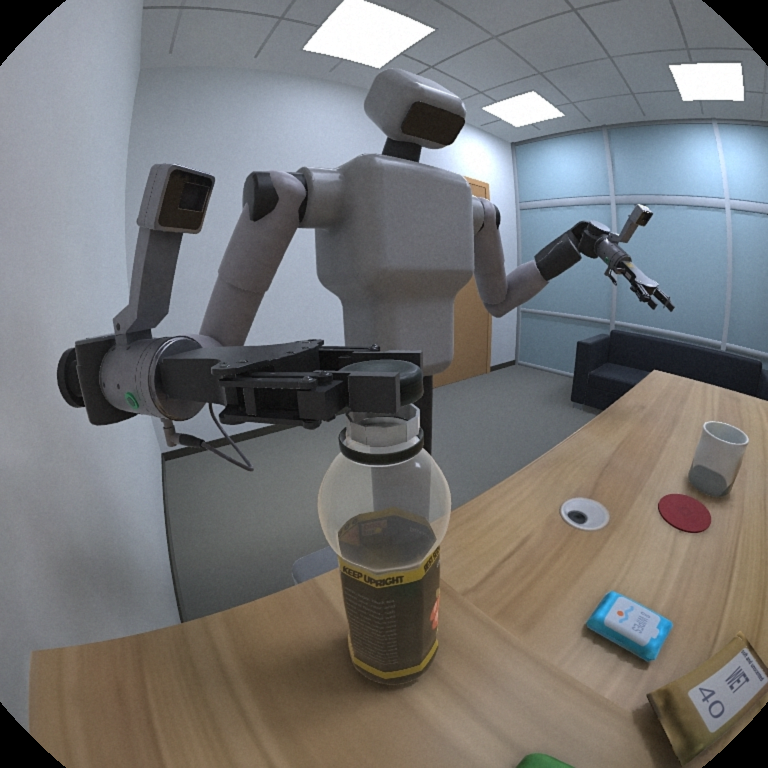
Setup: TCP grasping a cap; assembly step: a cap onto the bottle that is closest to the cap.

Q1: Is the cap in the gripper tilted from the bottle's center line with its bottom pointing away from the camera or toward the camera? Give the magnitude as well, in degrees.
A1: Toward, 1 deg

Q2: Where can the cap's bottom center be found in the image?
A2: (379, 394)

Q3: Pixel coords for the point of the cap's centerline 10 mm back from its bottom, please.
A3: (377, 374)

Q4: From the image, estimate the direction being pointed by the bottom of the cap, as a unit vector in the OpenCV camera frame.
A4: [0.06, 0.96, 0.29]

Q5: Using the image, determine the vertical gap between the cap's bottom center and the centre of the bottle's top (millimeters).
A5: 8 mm

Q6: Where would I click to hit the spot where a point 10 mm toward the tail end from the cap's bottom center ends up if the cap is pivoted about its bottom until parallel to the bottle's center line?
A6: (378, 374)

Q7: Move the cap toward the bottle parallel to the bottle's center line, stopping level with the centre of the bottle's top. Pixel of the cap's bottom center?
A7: (380, 411)

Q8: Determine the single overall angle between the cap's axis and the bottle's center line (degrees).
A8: 2 deg
